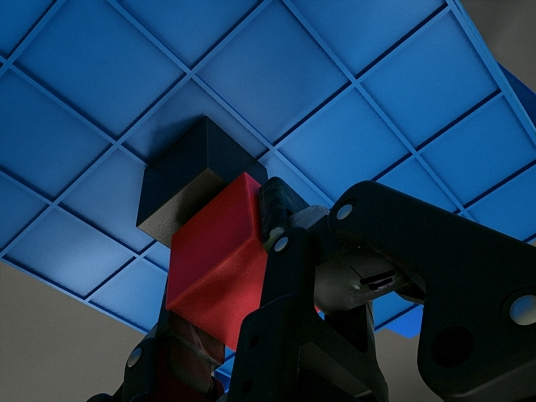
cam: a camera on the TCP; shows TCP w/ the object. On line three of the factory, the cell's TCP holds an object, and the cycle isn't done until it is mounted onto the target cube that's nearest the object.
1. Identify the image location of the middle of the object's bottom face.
[243, 233]
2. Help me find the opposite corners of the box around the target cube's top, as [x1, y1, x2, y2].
[134, 166, 278, 275]
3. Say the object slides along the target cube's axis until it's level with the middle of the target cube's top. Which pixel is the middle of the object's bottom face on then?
[242, 225]
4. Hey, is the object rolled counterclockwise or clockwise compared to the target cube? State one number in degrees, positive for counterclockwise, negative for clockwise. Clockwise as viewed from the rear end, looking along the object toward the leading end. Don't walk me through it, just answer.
+1
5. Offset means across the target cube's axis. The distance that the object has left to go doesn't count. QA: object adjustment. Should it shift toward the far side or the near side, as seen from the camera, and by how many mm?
Near side, 1.3 mm
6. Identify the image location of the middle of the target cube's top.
[207, 225]
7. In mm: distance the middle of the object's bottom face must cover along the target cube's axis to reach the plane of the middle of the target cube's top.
3.7 mm
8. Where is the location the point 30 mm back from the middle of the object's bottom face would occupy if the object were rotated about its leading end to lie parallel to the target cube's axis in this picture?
[250, 299]
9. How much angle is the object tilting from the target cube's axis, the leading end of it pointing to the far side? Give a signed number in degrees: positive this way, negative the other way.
+6
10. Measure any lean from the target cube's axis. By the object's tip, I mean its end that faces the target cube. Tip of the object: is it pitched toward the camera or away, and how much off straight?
Away, 6°
